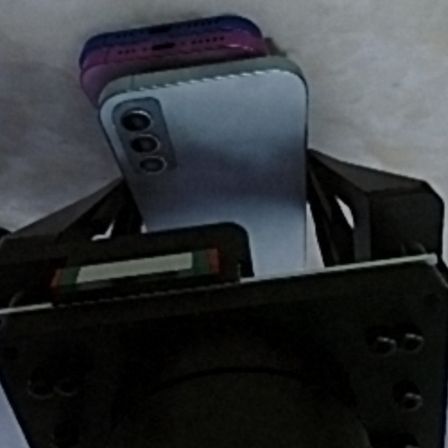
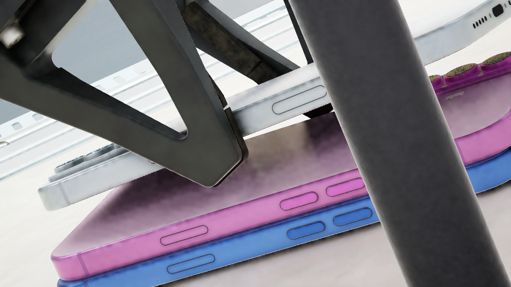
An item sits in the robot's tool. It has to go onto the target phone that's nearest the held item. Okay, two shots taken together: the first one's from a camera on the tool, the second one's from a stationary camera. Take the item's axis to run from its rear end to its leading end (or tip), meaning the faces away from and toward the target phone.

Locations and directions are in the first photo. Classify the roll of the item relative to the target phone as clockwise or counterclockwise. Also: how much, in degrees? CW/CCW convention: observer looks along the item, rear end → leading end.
Clockwise, 6°
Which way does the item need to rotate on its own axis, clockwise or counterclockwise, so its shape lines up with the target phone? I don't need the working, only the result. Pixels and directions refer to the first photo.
Counterclockwise
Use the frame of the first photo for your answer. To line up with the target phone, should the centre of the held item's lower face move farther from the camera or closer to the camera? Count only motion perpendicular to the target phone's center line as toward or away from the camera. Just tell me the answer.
Farther
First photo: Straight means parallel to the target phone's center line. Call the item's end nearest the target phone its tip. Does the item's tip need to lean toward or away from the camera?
It needs to lean toward the camera.
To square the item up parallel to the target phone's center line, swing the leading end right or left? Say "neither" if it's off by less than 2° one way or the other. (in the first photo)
Right
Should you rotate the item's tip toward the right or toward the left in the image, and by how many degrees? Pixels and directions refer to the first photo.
Toward the right, 6°
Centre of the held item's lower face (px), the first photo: x=222, y=191
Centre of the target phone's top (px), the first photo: x=210, y=168
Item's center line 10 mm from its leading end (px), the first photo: x=223, y=211
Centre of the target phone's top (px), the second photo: x=292, y=153
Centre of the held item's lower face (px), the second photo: x=283, y=110
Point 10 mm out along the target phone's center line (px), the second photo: x=279, y=123
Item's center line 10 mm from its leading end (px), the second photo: x=270, y=79
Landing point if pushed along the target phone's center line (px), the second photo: x=298, y=146
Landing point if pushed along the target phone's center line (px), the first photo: x=222, y=168
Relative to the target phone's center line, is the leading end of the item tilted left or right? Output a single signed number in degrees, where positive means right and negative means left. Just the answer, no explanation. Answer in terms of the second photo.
1
